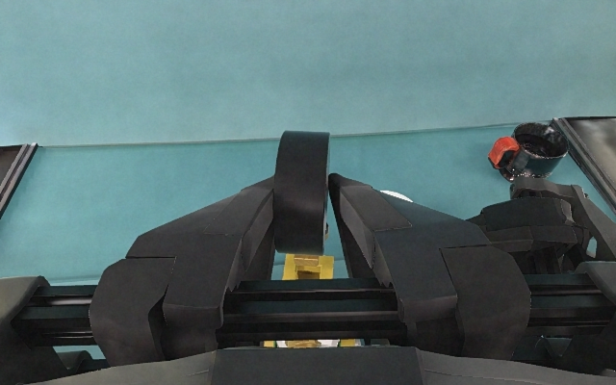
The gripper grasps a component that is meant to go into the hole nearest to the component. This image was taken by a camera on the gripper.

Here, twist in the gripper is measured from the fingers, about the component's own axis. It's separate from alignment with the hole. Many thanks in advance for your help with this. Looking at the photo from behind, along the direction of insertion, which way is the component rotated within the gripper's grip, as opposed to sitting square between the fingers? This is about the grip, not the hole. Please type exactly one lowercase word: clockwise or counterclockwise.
clockwise
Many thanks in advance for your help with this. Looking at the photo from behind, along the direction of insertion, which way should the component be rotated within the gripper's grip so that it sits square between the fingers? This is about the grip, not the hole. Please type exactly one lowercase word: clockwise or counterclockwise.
counterclockwise
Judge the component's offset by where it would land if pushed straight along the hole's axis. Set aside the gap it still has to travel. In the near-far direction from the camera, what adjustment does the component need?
Move it nearer the camera.
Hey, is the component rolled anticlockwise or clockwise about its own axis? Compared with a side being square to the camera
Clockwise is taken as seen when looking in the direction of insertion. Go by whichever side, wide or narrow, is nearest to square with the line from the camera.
Clockwise
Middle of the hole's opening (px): (307, 275)
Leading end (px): (307, 257)
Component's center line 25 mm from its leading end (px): (306, 229)
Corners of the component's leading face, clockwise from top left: (297, 247), (319, 248), (317, 267), (295, 266)
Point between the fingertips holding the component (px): (306, 176)
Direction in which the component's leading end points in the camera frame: [0.02, 0.65, 0.76]
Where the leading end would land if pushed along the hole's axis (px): (307, 268)
